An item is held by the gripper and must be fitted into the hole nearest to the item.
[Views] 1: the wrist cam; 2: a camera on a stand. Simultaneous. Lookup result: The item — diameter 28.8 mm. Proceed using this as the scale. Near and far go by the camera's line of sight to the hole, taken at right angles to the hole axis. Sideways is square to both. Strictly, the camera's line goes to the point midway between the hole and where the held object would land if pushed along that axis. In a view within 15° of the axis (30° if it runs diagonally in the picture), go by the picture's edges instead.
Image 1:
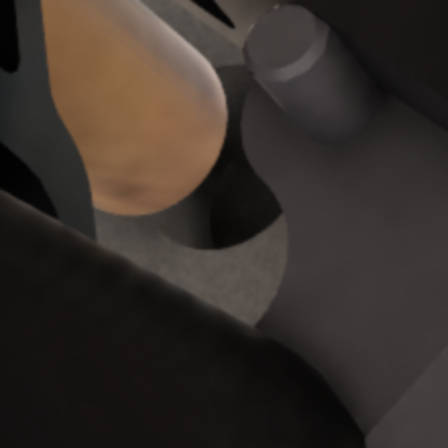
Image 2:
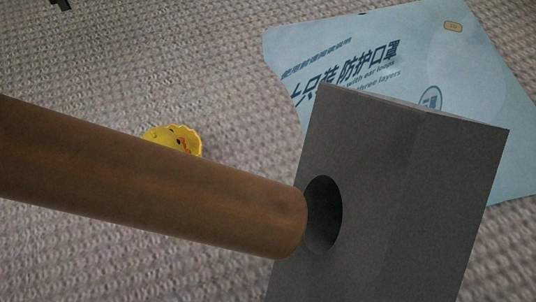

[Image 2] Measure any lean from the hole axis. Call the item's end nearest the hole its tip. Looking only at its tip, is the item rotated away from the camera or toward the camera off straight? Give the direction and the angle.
Away from the camera, 5°

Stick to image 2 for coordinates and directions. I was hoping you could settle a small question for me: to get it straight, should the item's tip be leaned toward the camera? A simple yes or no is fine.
Yes

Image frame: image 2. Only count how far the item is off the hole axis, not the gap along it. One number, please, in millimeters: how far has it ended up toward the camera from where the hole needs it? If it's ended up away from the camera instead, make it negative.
+0.9 mm

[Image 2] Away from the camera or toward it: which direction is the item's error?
Toward the camera.

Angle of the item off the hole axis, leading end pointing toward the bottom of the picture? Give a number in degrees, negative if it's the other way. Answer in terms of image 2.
9

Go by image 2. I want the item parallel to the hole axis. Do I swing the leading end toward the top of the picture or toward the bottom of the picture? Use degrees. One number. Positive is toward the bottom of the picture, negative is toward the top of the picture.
-9
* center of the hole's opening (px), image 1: (221,155)
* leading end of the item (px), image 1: (142,126)
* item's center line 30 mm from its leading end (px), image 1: (56,64)
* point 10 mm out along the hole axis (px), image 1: (188,131)
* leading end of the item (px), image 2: (285,223)
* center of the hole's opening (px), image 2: (319,213)
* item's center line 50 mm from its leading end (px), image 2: (167,191)
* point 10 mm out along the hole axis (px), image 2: (298,211)
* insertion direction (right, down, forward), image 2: [0.88, 0.13, 0.46]
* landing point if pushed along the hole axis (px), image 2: (319,226)
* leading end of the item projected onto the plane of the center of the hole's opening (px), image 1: (193,162)
